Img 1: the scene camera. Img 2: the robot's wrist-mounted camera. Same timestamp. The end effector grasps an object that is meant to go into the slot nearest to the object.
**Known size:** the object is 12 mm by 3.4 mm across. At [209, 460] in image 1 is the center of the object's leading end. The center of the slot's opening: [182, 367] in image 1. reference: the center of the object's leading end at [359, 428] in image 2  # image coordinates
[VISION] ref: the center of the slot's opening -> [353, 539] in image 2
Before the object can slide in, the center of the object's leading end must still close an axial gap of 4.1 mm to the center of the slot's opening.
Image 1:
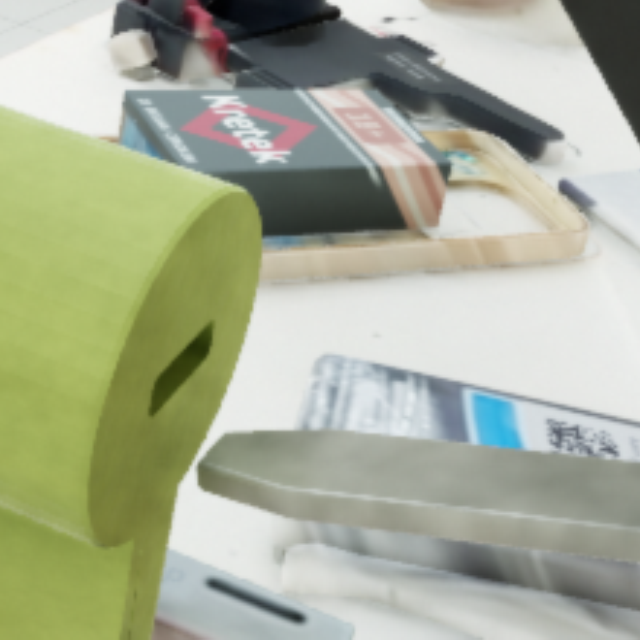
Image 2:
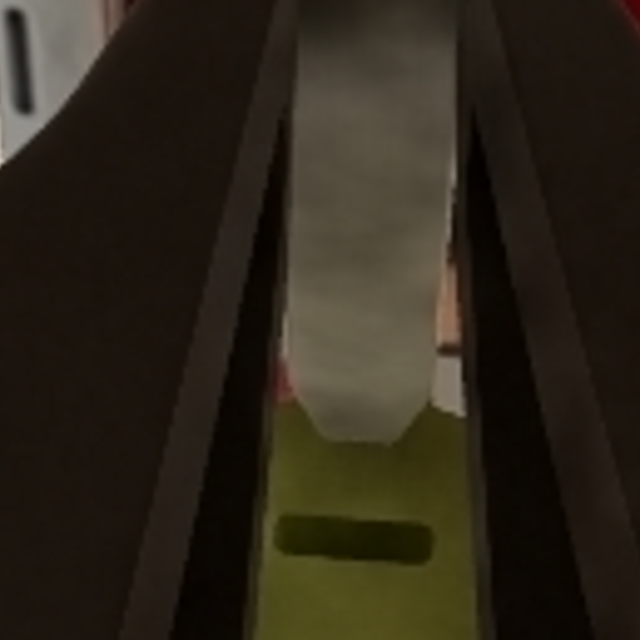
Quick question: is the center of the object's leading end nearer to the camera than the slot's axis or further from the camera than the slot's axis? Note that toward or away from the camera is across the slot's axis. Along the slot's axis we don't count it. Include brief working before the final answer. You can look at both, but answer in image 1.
Image 1: leading end at [209, 460], slot at [182, 367]
Image 2: leading end at [359, 428], slot at [353, 539]
Let g be the gap along the axis, d the offset away from image 1's camera, and s the offset downward in image 1
s ≈ 7.3 mm
In image 1 it looks 5.7 mm out along the axis: 0.95 g + 0.3 d - 0.01 s = 5.7
In image 2 it looks 0.3 mm across the axis (right is positive): -0.74 d + 0.67 s = 0.3
Solving: g = 4.1 mm, d = 6.2 mm
Answer: further

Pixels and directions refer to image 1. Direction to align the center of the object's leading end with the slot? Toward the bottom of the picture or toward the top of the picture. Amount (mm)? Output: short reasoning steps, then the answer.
Leading end at [209, 460], slot at [182, 367]
Gap along the axis ≈ 4.1 mm
Pushed straight in, it lands at [171, 445]
Its miss has a component of 76.9 px toward the bottom of the picture
Scale that way ≈ 10.55 px/mm
Offset = 76.9 / 10.55 = 7.3 mm
Answer: 7.3 mm up

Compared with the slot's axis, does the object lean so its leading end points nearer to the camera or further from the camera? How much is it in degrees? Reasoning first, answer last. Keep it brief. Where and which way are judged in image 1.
If it were straight, the object would be seen about 75° from end-on
It's seen about 63° from end-on
Its tail end leans 75 - 63 = 12° nearer to the camera, so its leading end points further from the camera
Answer: 12 degrees further

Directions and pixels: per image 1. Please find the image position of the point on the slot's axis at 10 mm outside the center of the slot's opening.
[277, 403]

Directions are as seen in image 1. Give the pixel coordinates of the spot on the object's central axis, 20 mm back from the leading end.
[399, 482]

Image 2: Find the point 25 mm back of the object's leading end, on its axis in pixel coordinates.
[363, 297]

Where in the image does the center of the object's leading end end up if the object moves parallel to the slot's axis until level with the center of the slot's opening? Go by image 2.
[358, 458]

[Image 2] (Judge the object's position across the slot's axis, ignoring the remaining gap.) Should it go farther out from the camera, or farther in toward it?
Farther in toward the camera, 9.5 mm.

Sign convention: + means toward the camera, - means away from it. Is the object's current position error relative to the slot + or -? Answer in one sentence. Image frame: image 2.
The error is -.
